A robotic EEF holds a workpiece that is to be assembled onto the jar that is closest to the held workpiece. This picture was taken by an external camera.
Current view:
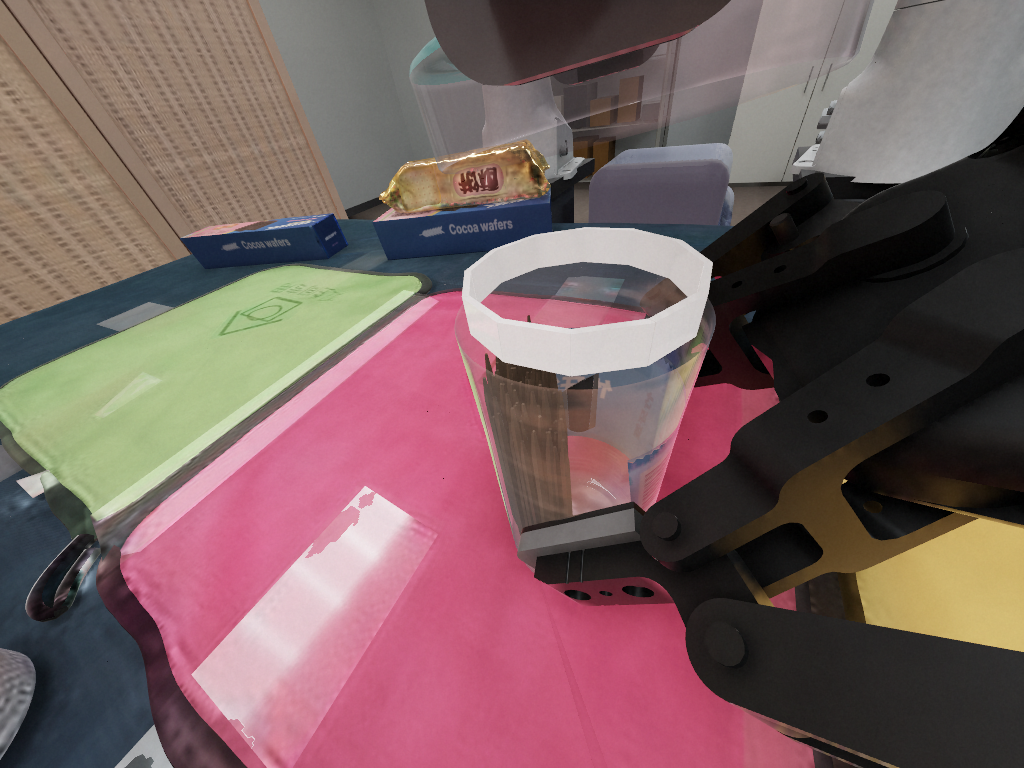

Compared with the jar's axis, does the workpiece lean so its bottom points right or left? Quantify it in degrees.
7° right
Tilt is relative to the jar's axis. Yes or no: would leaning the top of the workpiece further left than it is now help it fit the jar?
no
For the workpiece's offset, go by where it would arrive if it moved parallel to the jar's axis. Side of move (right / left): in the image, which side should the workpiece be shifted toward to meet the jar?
Left
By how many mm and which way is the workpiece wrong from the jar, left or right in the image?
4.7 mm right
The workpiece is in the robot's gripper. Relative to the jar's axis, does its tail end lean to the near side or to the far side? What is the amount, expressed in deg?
1° to the far side
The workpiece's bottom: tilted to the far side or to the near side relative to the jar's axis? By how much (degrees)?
1° to the near side
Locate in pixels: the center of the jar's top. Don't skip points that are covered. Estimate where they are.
(578, 266)
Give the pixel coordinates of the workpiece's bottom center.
(610, 119)
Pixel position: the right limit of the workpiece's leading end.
(831, 57)
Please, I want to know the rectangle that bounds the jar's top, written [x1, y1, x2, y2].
[462, 226, 713, 331]
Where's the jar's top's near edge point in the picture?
(572, 331)
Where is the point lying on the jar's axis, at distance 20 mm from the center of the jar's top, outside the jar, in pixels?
(579, 145)
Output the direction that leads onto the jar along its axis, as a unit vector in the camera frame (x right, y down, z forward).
[0.12, 0.75, 0.65]
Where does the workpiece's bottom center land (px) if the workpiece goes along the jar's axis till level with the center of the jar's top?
(602, 265)
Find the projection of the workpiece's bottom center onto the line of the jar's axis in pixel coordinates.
(579, 123)
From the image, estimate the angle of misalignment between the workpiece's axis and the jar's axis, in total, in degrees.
7
